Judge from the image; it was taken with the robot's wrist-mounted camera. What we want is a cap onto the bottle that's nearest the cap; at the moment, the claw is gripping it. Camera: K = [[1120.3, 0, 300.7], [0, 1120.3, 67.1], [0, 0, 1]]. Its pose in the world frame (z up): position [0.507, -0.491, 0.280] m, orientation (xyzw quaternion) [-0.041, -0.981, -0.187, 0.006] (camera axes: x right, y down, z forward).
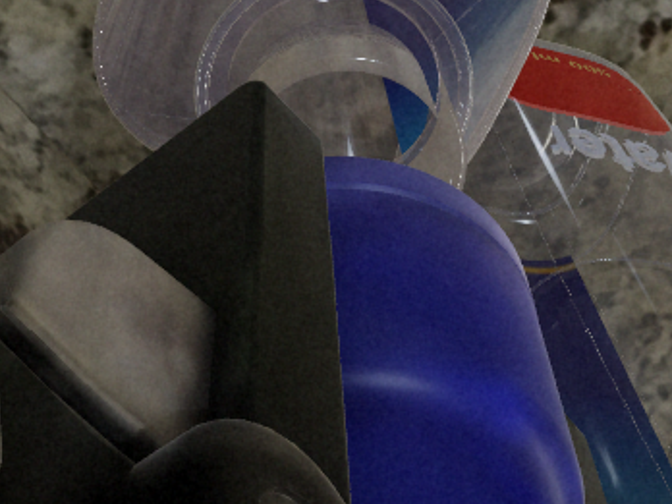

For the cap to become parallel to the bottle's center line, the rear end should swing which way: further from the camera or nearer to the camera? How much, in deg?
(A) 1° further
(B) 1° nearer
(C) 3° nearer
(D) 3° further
C

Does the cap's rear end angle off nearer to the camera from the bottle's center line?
No

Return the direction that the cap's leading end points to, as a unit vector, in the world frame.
[-0.03, -0.06, -1.00]

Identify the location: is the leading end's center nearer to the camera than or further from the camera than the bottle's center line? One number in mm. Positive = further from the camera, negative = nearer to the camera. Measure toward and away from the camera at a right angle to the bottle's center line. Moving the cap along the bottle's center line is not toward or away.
-0.5

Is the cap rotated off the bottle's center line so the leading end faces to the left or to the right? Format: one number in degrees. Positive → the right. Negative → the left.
+2

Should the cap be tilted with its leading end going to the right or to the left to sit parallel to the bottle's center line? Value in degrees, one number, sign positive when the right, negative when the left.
-2

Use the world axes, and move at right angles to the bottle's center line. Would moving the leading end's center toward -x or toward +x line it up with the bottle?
-x

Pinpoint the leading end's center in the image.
x=337, y=320

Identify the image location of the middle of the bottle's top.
x=344, y=168

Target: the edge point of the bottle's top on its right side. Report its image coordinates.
x=468, y=154

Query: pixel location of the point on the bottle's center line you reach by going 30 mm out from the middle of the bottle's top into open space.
x=368, y=342

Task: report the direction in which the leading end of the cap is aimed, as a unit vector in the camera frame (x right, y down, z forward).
[0.00, -0.43, 0.90]

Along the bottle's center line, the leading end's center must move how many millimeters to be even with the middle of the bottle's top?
27.3 mm

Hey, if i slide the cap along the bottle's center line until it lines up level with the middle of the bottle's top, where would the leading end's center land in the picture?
x=322, y=166

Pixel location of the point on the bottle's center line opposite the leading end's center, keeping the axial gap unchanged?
x=365, y=323
